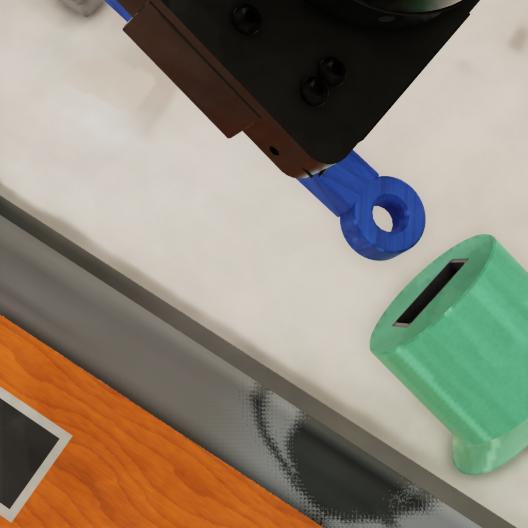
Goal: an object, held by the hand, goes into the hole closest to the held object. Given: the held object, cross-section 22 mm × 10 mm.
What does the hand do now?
Tilt the object's rear end 3° right and 5° towards the camera, pivoting on its leading end. Turn it 12° clockwise, as seen from its rear end. Move the object 5 mm left and 13 mm towards the camera. Then guide it straight in.
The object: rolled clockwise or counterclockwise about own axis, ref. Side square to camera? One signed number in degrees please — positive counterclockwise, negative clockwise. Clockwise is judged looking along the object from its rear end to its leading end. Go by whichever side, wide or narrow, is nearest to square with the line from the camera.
27
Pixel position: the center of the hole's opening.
(430, 292)
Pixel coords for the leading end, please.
(411, 245)
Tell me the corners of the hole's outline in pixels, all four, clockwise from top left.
(449, 262), (465, 262), (409, 323), (395, 322)
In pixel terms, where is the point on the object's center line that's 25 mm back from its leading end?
(345, 184)
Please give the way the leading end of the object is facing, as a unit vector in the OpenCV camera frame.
[0.73, 0.67, 0.09]
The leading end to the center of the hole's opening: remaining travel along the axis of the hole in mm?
10 mm
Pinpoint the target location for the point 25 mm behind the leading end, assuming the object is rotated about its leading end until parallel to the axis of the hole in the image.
(350, 181)
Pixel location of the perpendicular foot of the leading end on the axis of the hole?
(405, 267)
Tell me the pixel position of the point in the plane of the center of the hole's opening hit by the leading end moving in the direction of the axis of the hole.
(435, 270)
